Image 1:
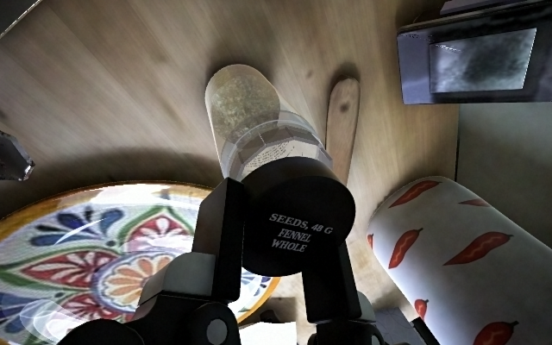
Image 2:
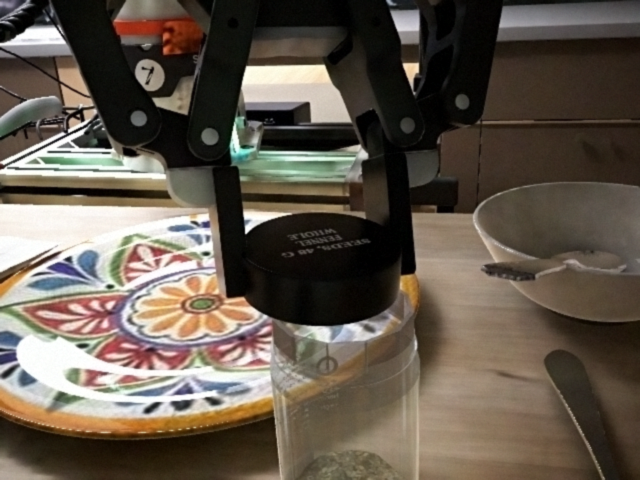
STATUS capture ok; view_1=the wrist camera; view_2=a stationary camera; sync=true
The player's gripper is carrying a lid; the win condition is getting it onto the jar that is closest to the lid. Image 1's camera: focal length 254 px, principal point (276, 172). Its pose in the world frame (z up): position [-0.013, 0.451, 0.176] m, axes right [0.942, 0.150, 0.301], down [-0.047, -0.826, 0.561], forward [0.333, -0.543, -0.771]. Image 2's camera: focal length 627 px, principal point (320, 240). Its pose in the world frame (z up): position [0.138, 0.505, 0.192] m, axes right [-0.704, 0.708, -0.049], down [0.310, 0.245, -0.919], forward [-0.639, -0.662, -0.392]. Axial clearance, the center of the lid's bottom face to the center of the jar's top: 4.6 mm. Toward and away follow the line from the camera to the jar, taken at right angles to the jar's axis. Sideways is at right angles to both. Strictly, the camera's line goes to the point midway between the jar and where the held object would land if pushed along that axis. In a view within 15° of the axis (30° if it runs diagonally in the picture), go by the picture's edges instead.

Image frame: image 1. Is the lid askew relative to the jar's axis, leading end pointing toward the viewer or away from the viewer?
Away

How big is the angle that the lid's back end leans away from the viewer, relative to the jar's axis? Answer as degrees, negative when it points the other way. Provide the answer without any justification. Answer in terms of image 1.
-3.8

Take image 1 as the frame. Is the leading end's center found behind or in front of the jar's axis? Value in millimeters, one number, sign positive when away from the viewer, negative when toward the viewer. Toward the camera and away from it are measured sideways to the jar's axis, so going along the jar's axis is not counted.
8

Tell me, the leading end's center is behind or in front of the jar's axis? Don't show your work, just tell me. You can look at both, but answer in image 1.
Behind

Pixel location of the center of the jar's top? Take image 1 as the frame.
(285, 184)

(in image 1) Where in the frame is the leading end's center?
(285, 209)

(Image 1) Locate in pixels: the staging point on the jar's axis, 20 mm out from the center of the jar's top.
(305, 220)

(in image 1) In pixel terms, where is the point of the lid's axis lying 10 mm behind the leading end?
(294, 226)

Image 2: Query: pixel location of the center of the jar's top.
(342, 306)

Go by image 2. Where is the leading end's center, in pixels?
(320, 283)

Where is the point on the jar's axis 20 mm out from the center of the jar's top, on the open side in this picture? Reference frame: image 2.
(339, 243)

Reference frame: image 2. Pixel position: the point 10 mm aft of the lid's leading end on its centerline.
(320, 253)

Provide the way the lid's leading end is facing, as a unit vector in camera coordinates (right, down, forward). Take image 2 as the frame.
[-0.01, 0.91, 0.42]

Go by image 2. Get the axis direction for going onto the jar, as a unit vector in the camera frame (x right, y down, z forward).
[0.05, 0.92, 0.39]

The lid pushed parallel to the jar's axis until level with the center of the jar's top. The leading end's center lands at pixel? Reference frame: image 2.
(321, 297)

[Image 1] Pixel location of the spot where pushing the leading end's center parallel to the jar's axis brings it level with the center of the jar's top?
(281, 201)
